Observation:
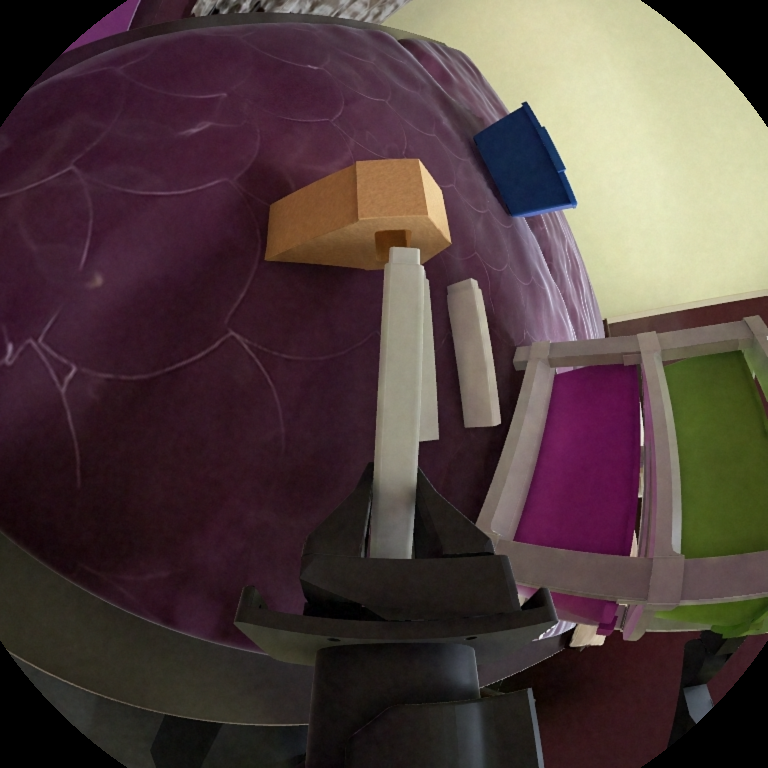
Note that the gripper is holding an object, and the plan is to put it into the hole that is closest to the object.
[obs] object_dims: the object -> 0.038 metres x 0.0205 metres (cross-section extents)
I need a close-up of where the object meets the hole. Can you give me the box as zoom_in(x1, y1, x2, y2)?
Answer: zoom_in(260, 130, 680, 550)
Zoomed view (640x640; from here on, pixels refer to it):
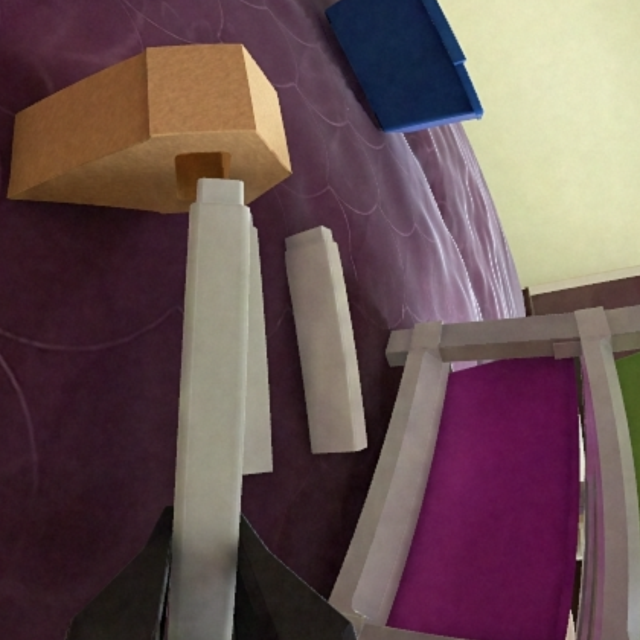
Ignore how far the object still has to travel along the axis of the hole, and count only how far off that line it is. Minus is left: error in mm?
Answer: 5 mm
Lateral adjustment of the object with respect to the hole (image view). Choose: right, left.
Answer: Left
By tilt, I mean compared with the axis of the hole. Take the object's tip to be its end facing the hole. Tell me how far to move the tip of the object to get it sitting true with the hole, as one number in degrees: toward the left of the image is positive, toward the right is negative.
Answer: 7°
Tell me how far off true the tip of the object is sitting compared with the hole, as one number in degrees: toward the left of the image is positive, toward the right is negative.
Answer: -7°
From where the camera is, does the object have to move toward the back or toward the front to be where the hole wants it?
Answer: back
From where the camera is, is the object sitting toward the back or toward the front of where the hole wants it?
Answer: front
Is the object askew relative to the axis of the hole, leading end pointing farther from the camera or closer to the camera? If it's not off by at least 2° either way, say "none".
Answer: none
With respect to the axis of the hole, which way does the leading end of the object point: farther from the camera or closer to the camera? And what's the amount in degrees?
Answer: farther, 1°
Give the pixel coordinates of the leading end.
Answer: (217, 201)
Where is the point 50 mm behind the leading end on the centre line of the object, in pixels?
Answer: (213, 327)
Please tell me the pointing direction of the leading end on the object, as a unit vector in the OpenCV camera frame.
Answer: [0.05, -0.99, 0.11]
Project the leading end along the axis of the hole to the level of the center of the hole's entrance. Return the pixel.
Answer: (213, 159)
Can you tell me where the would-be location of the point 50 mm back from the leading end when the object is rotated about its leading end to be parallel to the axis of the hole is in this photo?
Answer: (229, 328)
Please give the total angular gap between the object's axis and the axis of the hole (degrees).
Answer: 7°
